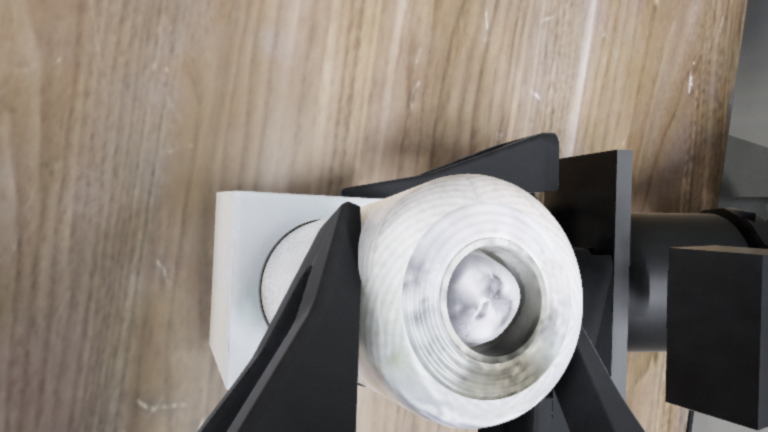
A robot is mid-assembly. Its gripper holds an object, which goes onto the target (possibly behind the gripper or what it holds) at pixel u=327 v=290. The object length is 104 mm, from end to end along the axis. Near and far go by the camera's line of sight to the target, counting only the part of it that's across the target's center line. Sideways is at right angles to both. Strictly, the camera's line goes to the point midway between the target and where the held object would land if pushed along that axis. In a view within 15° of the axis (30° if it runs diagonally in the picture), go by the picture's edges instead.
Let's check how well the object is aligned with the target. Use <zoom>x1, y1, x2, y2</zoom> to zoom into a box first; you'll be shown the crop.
<zoom>130, 12, 550, 432</zoom>
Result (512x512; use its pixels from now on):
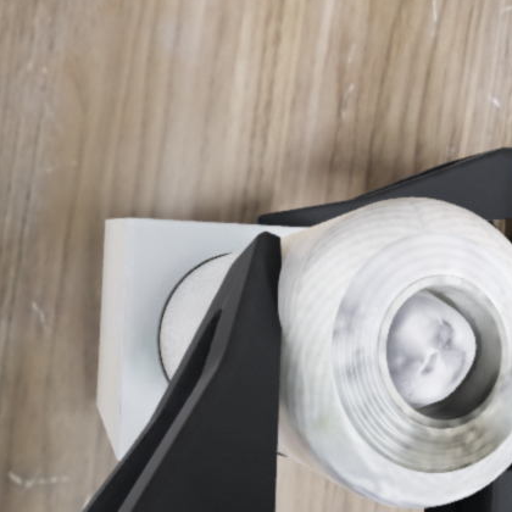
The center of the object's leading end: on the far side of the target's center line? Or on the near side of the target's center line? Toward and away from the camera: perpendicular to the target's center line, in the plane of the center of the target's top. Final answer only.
near side
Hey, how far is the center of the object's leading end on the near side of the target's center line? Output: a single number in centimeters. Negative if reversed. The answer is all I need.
+0.1
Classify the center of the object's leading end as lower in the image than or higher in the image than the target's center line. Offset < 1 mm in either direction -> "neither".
neither
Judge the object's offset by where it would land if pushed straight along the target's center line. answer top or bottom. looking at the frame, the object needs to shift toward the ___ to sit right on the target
bottom
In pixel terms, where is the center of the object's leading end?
[242, 337]
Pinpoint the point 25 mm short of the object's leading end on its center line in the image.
[272, 339]
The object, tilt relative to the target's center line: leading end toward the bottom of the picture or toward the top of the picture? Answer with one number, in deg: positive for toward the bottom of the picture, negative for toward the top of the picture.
+7
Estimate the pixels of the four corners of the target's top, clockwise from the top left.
[127, 216], [353, 229], [342, 449], [116, 462]
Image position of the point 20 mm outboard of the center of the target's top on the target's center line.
[261, 350]
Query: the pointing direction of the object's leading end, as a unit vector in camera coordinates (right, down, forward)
[-0.38, 0.09, 0.92]
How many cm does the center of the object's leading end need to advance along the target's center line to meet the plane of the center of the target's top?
0.3 cm
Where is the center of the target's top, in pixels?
[241, 339]
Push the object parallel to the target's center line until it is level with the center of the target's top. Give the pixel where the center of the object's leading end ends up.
[239, 336]
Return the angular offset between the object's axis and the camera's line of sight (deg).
17
